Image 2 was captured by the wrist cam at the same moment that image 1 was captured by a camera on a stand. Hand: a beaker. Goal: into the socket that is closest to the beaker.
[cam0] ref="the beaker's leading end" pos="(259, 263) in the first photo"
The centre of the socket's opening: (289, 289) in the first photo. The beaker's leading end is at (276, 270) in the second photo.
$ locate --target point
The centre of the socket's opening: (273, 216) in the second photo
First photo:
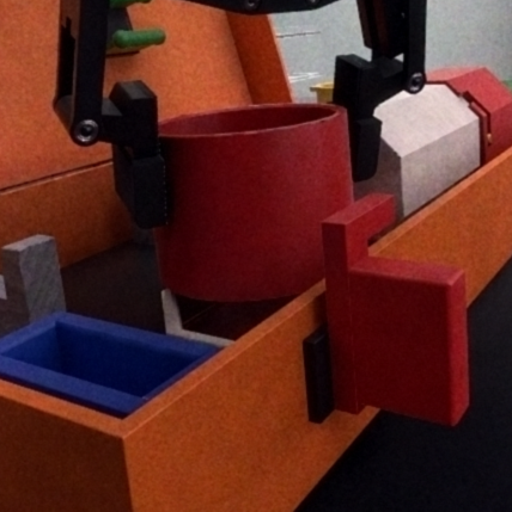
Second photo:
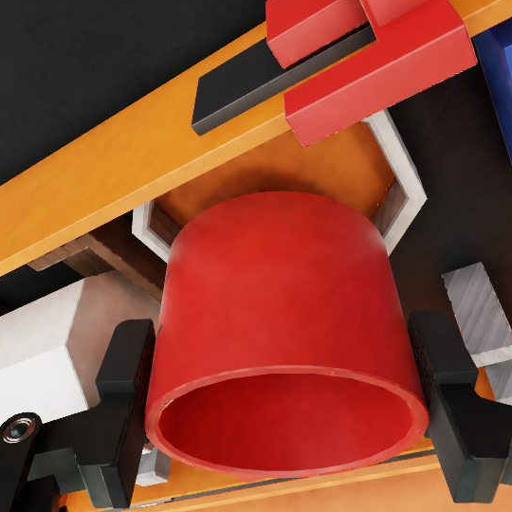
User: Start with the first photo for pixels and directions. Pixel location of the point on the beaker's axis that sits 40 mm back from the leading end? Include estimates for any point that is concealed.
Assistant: (244, 124)
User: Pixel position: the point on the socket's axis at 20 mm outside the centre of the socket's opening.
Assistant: (283, 217)
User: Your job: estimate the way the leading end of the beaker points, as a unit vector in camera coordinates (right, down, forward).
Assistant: [0.09, 0.97, 0.21]
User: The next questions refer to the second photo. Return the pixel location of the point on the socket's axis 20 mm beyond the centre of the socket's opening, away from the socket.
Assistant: (275, 283)
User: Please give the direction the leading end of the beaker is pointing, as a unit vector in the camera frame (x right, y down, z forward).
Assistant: [0.00, -0.73, 0.69]
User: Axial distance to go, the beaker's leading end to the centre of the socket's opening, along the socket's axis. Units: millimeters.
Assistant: 3.0 mm
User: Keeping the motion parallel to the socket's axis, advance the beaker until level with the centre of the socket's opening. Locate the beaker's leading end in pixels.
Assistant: (276, 261)
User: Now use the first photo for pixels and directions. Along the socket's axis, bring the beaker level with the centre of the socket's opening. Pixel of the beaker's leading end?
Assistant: (260, 273)
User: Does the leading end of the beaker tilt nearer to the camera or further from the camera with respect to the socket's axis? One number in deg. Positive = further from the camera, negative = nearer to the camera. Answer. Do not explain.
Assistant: 0
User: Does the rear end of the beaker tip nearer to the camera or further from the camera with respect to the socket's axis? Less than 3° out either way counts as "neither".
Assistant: neither
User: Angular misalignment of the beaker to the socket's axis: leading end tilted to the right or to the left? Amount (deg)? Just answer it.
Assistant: right, 1°
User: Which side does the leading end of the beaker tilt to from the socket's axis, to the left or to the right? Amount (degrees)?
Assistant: right, 1°
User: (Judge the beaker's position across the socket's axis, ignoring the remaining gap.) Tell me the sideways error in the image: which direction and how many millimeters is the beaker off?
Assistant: Left, 7.5 mm
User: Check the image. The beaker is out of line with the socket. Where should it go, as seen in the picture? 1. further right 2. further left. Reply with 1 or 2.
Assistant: 1
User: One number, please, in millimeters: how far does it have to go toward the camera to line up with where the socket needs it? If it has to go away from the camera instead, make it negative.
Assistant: +14.7 mm
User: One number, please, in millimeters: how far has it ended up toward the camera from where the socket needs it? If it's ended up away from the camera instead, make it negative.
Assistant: -14.7 mm
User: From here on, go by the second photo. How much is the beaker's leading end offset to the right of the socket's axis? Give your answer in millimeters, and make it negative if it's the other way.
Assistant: 0.4
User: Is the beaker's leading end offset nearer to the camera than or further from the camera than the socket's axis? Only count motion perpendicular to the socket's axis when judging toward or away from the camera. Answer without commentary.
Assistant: further
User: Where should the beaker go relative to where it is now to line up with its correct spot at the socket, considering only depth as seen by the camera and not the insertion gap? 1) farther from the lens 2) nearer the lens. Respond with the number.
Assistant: 2
